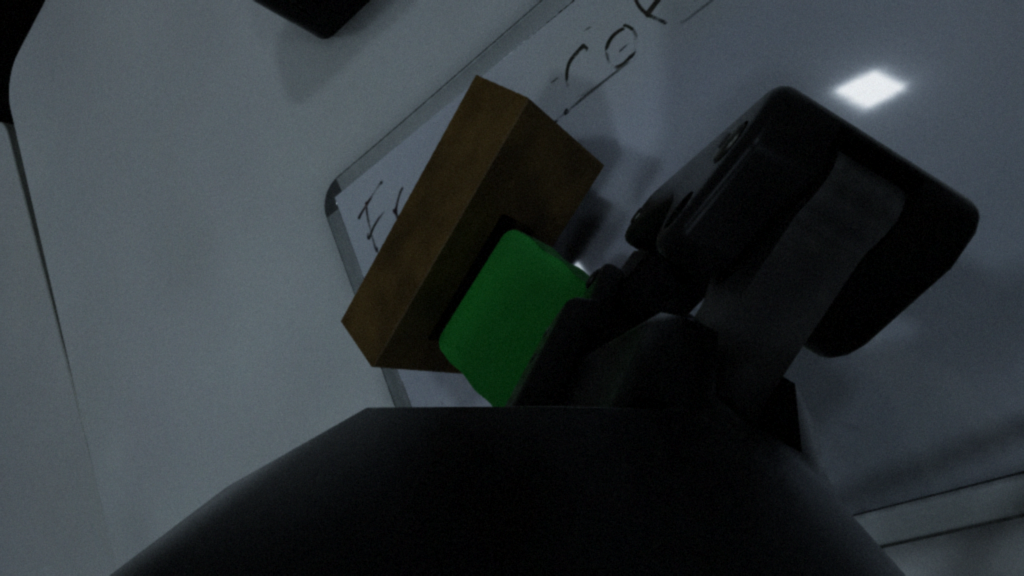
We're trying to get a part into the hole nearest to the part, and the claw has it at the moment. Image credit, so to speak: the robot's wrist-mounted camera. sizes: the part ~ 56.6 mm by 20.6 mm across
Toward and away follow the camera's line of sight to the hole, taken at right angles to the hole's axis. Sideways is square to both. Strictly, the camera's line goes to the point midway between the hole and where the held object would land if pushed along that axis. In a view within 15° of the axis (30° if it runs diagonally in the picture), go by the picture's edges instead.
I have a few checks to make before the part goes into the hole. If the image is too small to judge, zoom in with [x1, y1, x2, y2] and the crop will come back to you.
[380, 170, 620, 410]
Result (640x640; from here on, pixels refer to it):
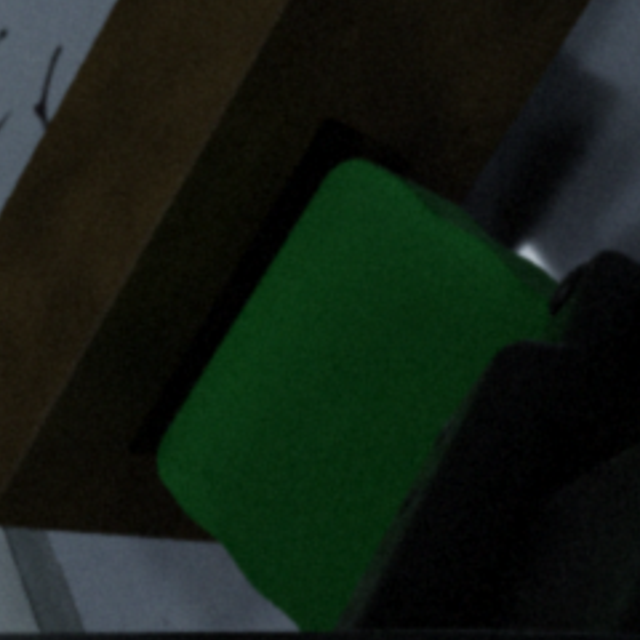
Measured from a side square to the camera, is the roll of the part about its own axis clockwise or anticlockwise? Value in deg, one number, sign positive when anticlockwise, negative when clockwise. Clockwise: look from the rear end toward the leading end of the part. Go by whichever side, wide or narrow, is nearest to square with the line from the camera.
+17
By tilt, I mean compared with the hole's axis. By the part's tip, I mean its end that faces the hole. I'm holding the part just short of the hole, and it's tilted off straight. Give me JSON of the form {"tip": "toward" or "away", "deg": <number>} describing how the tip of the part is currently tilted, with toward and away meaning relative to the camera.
{"tip": "toward", "deg": 4}
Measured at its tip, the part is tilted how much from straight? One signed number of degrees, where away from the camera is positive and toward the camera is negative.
-4°
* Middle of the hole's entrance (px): (272, 304)
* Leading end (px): (283, 319)
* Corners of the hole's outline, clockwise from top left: (327, 114), (416, 160), (227, 465), (126, 450)
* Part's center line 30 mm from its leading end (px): (415, 441)
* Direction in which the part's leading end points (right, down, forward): [-0.63, -0.55, 0.55]
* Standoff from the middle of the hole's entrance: 3.2 mm
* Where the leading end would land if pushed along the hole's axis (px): (270, 307)
